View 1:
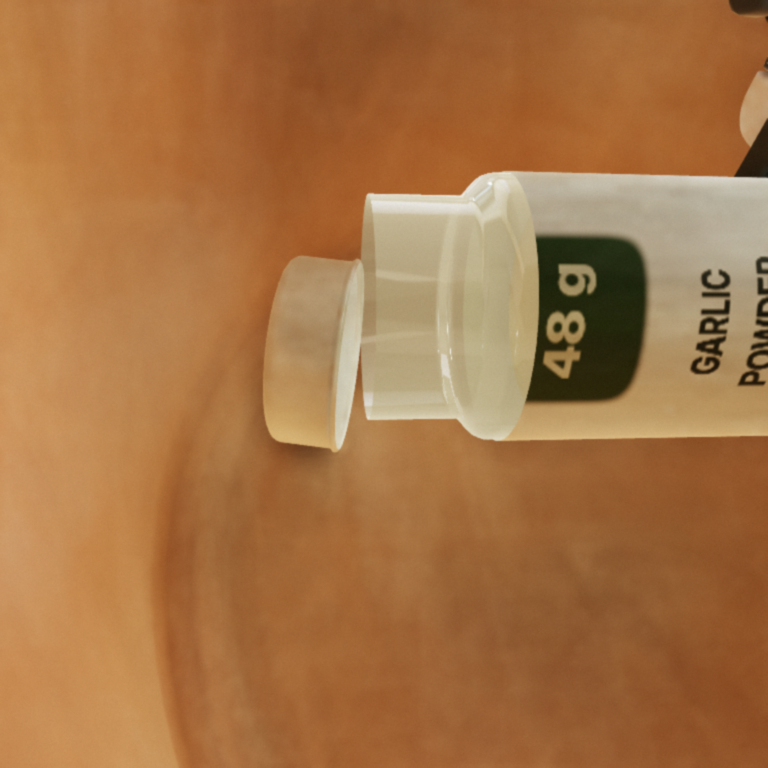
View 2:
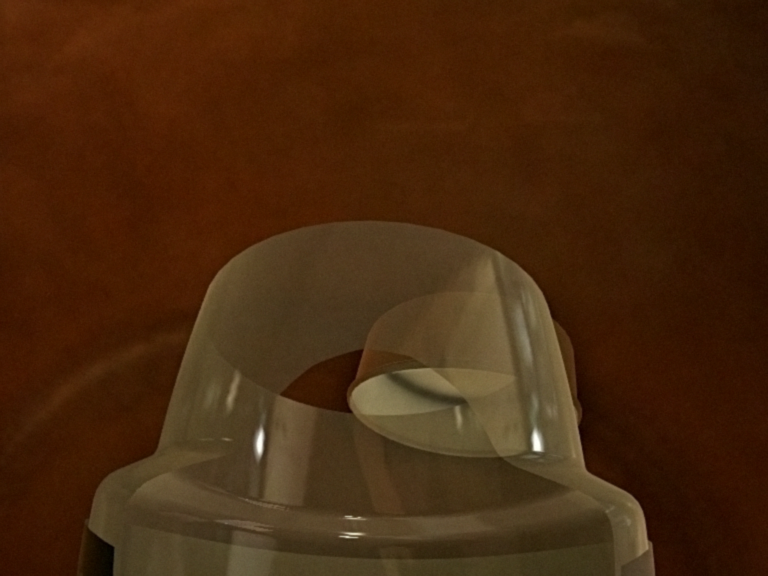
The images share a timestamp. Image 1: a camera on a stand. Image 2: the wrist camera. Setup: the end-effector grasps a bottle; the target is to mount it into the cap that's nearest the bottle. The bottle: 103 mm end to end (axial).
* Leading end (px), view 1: (366, 309)
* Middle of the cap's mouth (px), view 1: (349, 356)
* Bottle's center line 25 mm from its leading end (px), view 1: (516, 309)
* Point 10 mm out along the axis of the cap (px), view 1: (396, 362)
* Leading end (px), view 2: (374, 356)
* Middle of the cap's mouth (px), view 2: (462, 423)
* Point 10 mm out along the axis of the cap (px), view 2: (454, 479)
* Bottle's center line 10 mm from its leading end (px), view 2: (371, 449)
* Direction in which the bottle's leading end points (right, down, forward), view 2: [0.02, -0.77, 0.64]
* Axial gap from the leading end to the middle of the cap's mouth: 4.8 mm
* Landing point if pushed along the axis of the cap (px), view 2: (384, 319)
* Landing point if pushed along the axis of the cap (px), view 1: (337, 305)
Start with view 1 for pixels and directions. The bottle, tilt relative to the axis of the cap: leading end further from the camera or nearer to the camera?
Nearer
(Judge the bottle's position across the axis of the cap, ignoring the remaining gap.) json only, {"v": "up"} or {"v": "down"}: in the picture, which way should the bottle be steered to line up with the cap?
{"v": "down"}
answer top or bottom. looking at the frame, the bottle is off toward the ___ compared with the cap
top
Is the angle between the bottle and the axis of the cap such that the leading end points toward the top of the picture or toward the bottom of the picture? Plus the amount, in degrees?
7 degrees down
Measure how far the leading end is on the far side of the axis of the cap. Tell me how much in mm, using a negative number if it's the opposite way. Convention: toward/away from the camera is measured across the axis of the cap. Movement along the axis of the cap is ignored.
-28.5
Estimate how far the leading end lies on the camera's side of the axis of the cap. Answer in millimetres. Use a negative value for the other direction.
28.5
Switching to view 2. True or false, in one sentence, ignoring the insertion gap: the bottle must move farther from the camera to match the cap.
True, it must move farther from the camera.
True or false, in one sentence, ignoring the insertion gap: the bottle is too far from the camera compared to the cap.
False, it is not too far from the camera.
